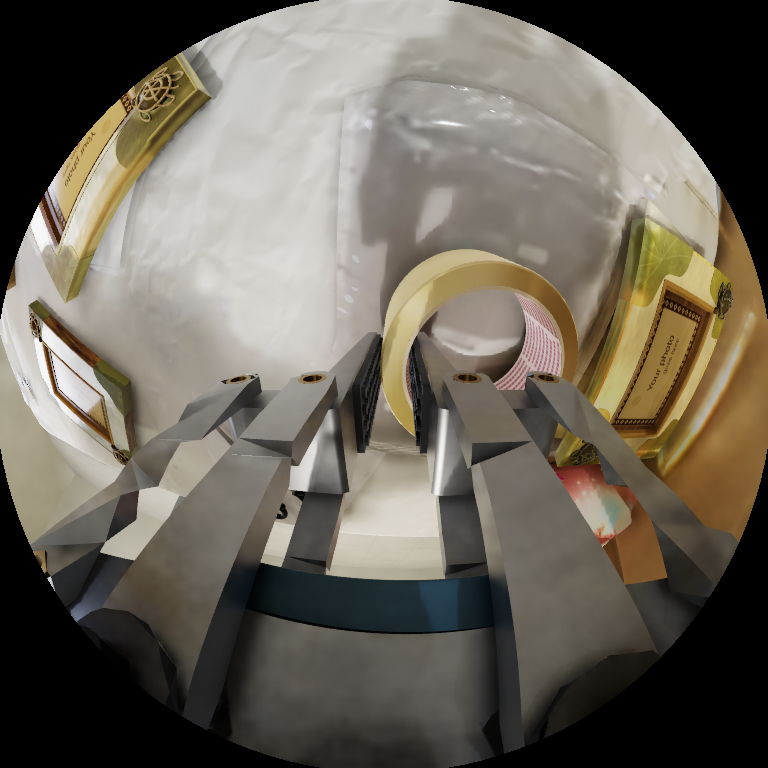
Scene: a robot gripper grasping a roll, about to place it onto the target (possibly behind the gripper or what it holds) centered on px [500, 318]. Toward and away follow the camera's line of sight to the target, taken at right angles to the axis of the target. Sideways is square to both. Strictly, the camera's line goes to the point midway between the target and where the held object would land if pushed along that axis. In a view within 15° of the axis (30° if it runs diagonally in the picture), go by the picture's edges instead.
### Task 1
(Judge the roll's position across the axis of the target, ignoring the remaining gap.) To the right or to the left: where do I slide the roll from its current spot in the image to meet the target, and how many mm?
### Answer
To the right, 21.8 mm

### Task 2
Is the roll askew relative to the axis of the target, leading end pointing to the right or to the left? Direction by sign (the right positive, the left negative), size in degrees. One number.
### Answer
0.1

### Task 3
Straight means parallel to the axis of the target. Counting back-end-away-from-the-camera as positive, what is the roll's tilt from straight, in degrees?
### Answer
-4.5 degrees

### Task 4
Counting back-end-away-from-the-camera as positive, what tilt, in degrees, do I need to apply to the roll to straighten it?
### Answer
4.5 degrees
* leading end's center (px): (468, 335)
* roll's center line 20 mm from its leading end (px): (477, 350)
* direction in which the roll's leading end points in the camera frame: [0.04, -0.53, 0.85]
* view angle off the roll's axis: 26.0°
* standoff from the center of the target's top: 6.4 mm
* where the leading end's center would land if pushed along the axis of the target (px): (465, 331)
